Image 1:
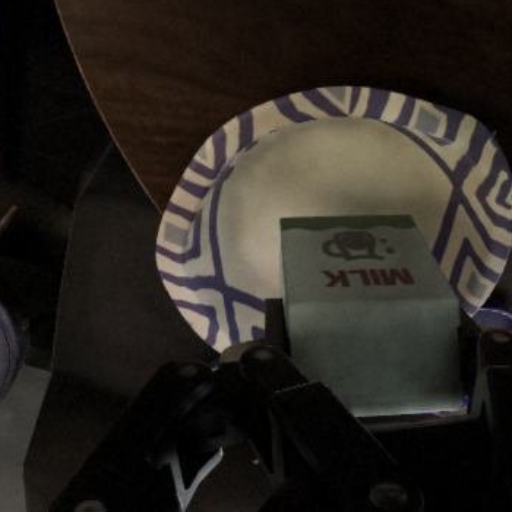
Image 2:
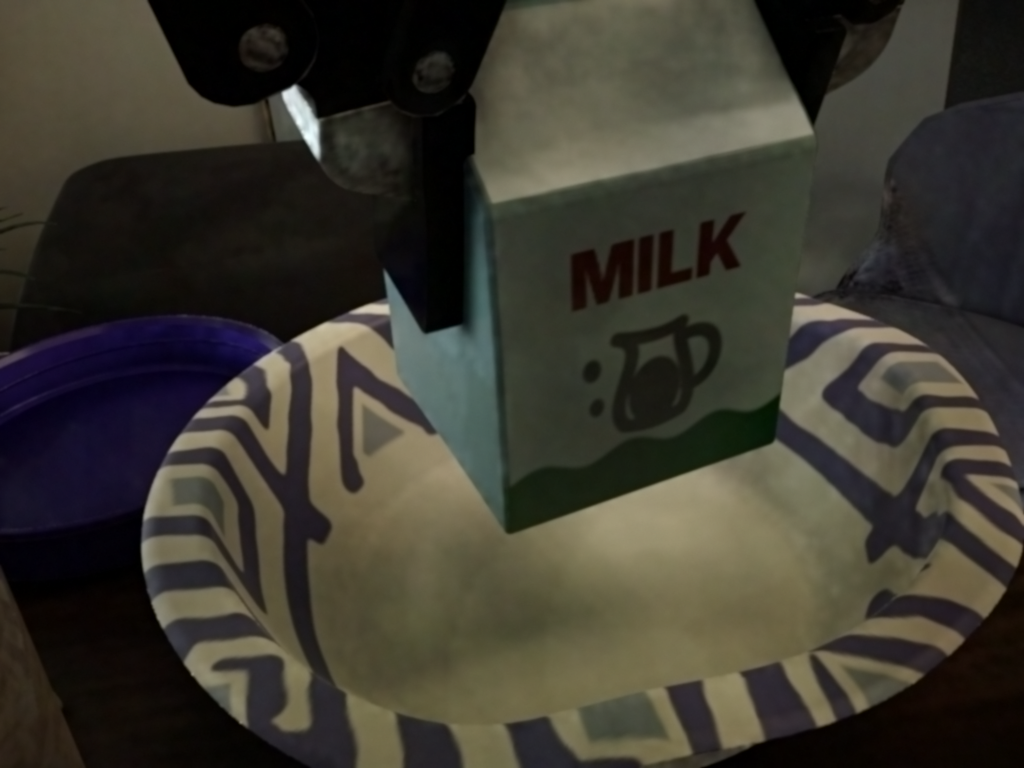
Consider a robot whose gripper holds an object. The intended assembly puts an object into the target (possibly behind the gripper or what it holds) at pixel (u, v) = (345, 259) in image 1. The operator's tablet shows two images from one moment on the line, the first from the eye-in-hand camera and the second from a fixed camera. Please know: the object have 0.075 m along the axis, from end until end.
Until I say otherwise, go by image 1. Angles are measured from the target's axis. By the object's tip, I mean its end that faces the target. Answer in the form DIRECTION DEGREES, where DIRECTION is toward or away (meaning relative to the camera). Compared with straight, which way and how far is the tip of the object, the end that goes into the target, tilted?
away 4
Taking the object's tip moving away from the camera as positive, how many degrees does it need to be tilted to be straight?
-4°
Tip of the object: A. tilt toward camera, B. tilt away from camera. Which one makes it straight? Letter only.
A
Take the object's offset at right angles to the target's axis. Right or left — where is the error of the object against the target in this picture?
Left
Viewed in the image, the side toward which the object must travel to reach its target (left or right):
Right
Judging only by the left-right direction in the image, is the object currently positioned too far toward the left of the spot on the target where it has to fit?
Yes
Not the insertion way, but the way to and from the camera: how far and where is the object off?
0.7 mm too far from the camera
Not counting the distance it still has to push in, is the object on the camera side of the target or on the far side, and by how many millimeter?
On the far side, 0.7 mm.
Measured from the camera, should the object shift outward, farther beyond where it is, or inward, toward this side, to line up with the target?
Inward
